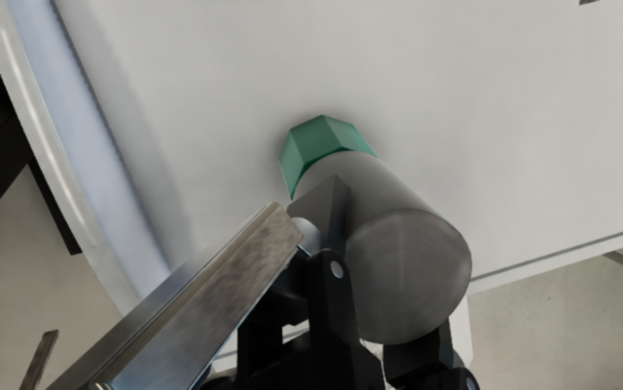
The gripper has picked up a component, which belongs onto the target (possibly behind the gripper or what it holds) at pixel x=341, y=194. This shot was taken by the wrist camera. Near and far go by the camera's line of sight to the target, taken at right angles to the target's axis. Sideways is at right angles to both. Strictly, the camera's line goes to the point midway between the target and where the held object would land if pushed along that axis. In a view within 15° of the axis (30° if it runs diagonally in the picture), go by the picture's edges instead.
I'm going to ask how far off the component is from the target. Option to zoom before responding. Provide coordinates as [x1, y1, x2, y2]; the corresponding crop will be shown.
[180, 40, 470, 330]
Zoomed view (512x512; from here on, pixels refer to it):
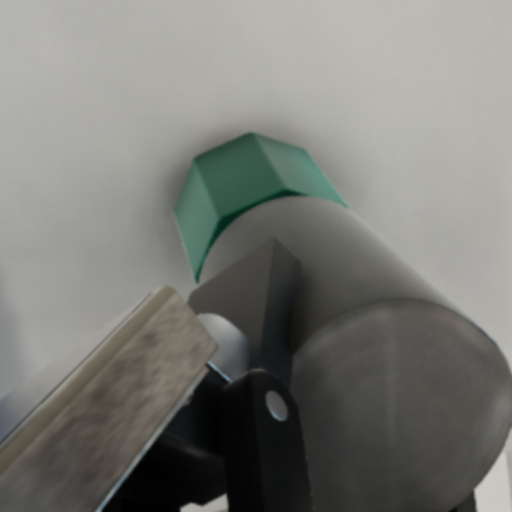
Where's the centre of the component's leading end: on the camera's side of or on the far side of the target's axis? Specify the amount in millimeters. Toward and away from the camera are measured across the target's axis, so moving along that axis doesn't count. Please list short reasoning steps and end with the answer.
Leading end at [292, 288], target at [284, 273]
Gap along the axis ≈ 2.8 mm
Pushed straight on, it lands at [289, 282]
Its miss has a component of 10.0 px away from the camera
Scale that way ≈ 3.88 px/mm
Offset = 10.0 / 3.88 = 2.6 mm
Final answer: Far side, 2.6 mm
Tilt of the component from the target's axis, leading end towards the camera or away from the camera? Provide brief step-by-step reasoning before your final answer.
If it were straight, the component would be seen about 31° from end-on
It's seen about 26° from end-on
Its back end leans 31 - 26 = 5° towards the camera, so its leading end points away from the camera
Final answer: Away
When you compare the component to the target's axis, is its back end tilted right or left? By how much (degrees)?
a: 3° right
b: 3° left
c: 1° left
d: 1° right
a
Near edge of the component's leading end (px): [250, 207]
